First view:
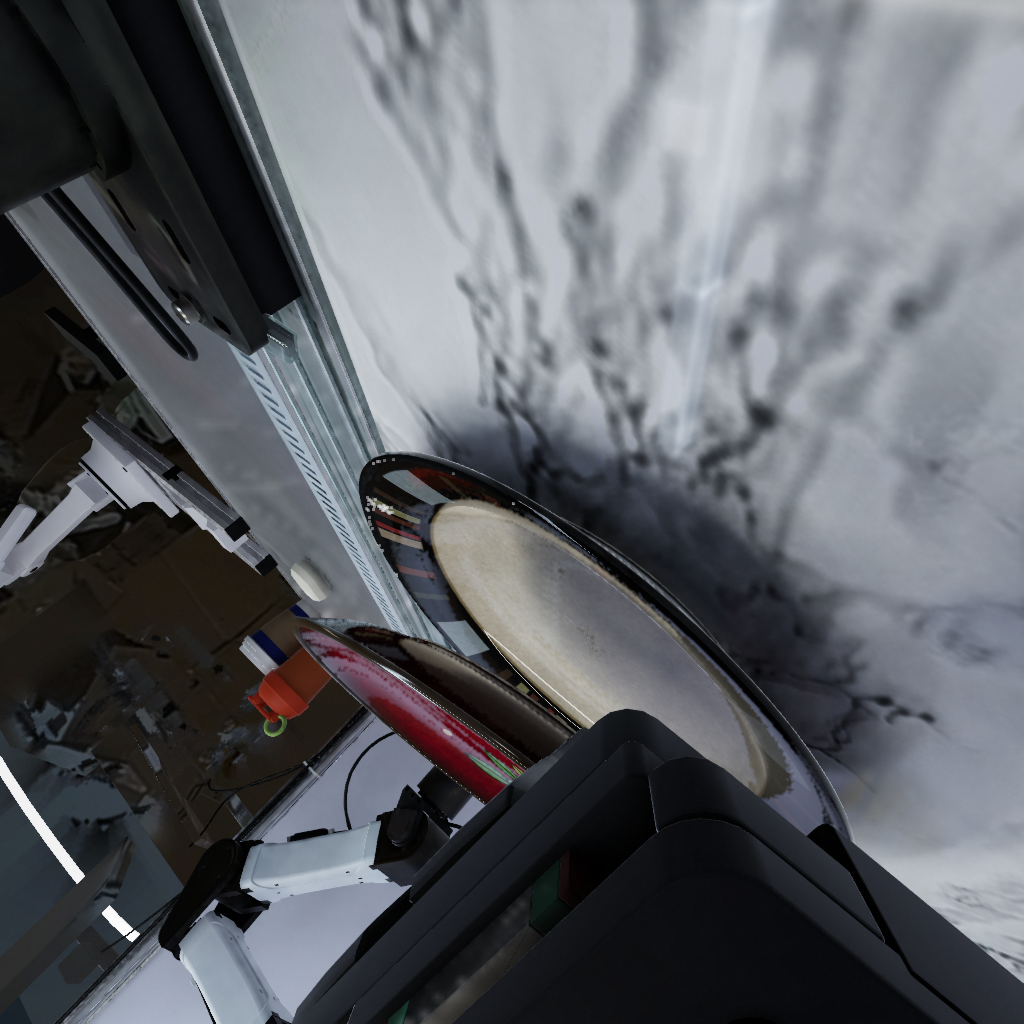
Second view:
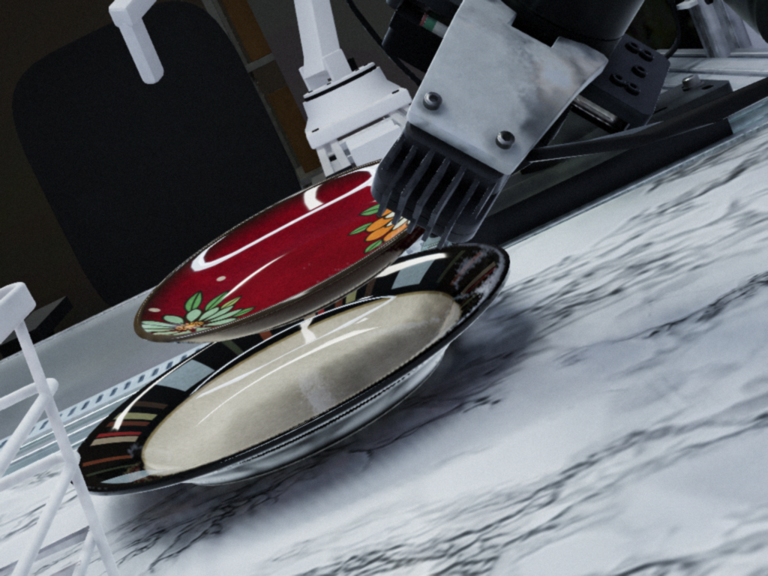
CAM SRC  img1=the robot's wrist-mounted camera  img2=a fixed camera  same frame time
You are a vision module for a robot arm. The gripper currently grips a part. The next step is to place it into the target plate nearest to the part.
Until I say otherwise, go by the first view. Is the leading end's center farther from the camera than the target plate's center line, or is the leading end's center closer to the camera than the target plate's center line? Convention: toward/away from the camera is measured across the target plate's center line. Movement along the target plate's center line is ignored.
Closer

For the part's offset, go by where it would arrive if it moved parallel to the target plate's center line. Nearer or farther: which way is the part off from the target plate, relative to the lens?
Nearer

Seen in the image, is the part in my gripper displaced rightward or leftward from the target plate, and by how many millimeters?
Rightward, 2 mm

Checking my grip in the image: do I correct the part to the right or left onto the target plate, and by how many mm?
Left, 2 mm

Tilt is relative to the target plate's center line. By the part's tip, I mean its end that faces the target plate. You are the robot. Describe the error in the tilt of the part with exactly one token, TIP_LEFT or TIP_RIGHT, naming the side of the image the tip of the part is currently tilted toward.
TIP_LEFT

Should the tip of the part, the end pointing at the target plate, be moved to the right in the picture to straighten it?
Yes
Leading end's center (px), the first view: (521, 730)
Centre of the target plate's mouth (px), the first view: (557, 679)
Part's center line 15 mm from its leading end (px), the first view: (495, 769)
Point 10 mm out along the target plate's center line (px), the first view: (541, 698)
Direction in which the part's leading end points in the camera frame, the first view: [0.57, -0.71, 0.42]
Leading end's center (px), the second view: (315, 274)
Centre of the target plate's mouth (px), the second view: (287, 352)
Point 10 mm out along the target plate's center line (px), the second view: (278, 334)
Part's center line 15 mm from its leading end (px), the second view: (300, 246)
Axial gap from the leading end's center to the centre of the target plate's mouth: 30 mm
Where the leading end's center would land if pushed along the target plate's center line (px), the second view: (344, 331)
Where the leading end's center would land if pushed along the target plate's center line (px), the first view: (575, 665)

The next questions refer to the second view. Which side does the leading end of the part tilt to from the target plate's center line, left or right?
Right
